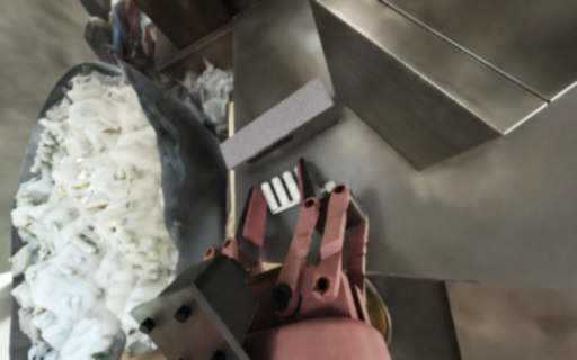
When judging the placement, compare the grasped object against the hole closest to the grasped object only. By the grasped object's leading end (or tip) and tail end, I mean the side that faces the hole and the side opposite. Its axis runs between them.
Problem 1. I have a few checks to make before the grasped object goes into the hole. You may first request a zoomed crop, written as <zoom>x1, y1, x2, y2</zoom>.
<zoom>220, 120, 350, 250</zoom>
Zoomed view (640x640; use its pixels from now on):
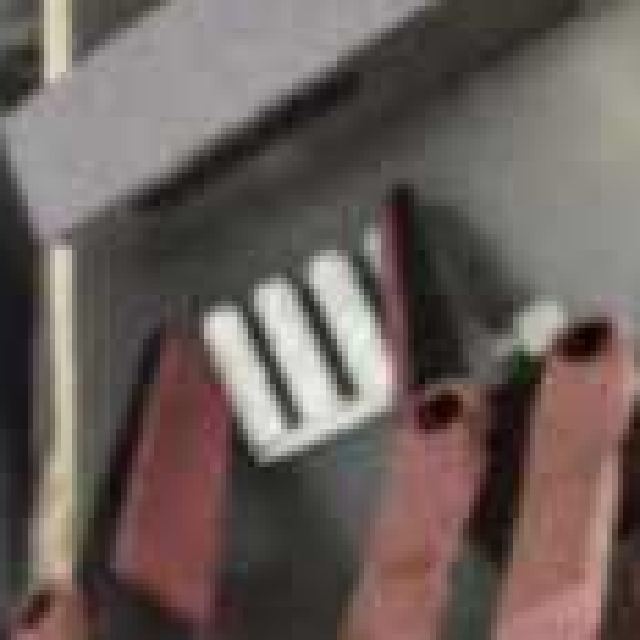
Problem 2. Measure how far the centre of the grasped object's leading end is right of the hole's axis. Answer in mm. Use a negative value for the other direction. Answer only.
0.1
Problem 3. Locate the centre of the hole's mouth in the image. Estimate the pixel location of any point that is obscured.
(243, 148)
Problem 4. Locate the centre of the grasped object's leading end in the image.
(296, 272)
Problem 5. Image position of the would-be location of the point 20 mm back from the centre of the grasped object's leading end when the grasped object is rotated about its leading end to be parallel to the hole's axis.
(335, 365)
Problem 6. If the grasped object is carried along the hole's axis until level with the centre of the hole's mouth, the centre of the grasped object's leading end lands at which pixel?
(259, 184)
